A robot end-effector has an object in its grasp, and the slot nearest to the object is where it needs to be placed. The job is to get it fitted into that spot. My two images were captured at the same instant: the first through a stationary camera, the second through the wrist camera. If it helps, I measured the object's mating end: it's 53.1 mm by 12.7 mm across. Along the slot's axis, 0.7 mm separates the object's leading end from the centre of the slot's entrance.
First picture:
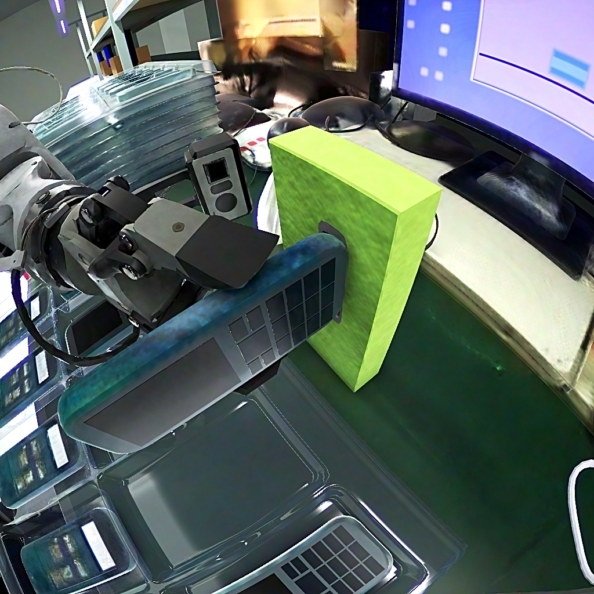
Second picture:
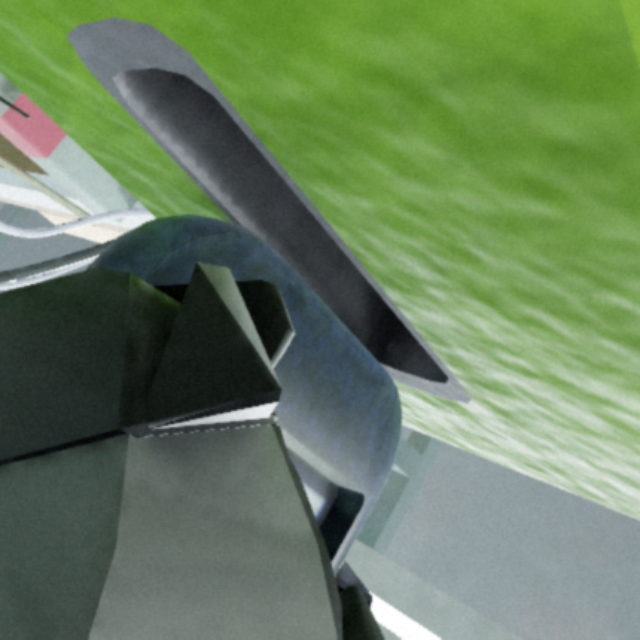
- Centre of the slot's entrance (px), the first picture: [331, 279]
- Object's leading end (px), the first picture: [340, 272]
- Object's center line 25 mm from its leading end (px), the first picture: [295, 301]
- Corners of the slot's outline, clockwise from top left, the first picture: [320, 227], [345, 245], [339, 320], [321, 303]
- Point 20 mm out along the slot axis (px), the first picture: [298, 300]
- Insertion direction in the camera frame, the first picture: [0.80, -0.51, 0.32]
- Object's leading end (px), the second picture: [315, 304]
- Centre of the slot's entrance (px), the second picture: [306, 256]
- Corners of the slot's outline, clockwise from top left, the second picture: [97, 73], [187, 64], [459, 390], [371, 361]
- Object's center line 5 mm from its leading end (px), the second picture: [295, 336]
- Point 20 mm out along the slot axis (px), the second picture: [208, 410]
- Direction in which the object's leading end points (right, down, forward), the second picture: [0.52, -0.81, 0.29]
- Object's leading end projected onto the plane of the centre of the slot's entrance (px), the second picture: [317, 300]
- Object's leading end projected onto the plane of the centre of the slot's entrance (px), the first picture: [341, 271]
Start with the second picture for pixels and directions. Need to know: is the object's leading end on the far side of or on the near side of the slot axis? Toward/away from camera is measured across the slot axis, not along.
Far side
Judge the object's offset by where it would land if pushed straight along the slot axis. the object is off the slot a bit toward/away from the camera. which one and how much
away, 12.4 mm
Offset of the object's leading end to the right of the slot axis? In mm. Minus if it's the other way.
3.9
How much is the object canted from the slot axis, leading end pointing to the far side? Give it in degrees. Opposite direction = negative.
-0.3
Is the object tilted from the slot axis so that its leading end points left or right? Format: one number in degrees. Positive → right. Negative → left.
0.4
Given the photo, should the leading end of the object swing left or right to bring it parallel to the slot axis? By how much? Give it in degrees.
0.4° left
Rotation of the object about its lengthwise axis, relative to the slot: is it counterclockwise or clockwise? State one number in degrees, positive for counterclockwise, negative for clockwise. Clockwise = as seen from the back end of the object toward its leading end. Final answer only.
-0.6
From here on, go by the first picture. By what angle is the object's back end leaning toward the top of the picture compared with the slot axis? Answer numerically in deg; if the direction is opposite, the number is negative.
-0.4
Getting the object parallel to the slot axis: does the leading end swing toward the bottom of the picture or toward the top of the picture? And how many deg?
0.4° down
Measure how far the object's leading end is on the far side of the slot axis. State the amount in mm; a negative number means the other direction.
-13.0
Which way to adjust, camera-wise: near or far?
Far.
